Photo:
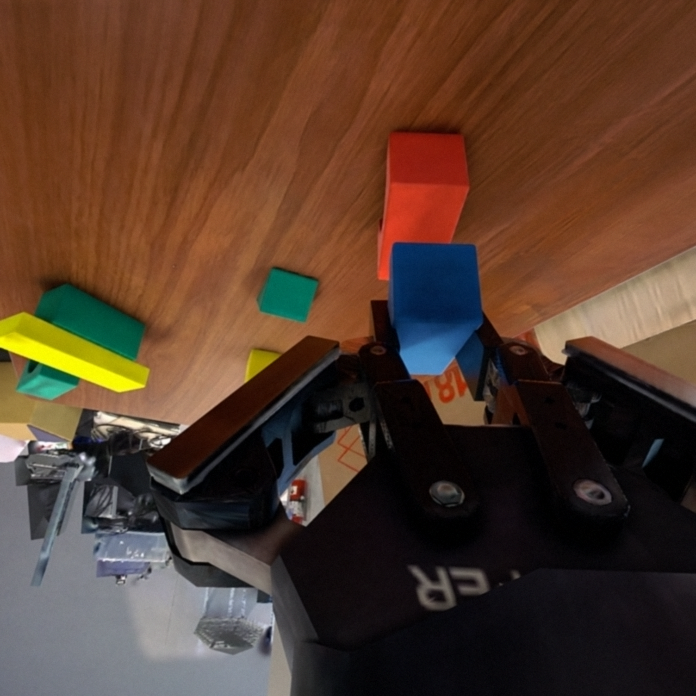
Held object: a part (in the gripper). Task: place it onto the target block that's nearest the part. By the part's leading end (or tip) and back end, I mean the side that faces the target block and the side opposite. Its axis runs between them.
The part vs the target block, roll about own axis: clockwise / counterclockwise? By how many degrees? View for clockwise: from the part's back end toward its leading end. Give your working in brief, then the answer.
Across its leading end, its midline runs from (383, 282) to (454, 284)
Matched to the target block, that would run from (383, 283) to (454, 284)
So it's rolled about 1° clockwise
Final answer: Clockwise, 1 degree
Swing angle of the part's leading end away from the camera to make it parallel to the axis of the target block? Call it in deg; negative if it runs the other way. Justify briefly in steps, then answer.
Leading end at (419, 283)
20 mm back along its center line: (420, 329)
If it were straight, that would be at (420, 327)
The difference has a component of 3.0 px away from the camera
At about 1.26 px/mm, that's 3.0 / 1.26 = 2.4 mm
Its back end leans asin(2.4 / 20) = 7° that way, so its leading end points toward the camera
Final answer: 7
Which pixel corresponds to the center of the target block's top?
(417, 240)
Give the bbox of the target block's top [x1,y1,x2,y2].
[377, 183, 471, 283]
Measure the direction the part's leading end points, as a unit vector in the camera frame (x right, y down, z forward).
[0.02, -0.94, 0.34]
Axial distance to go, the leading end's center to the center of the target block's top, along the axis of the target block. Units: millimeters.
22.4 mm
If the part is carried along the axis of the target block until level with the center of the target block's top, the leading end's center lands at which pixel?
(417, 240)
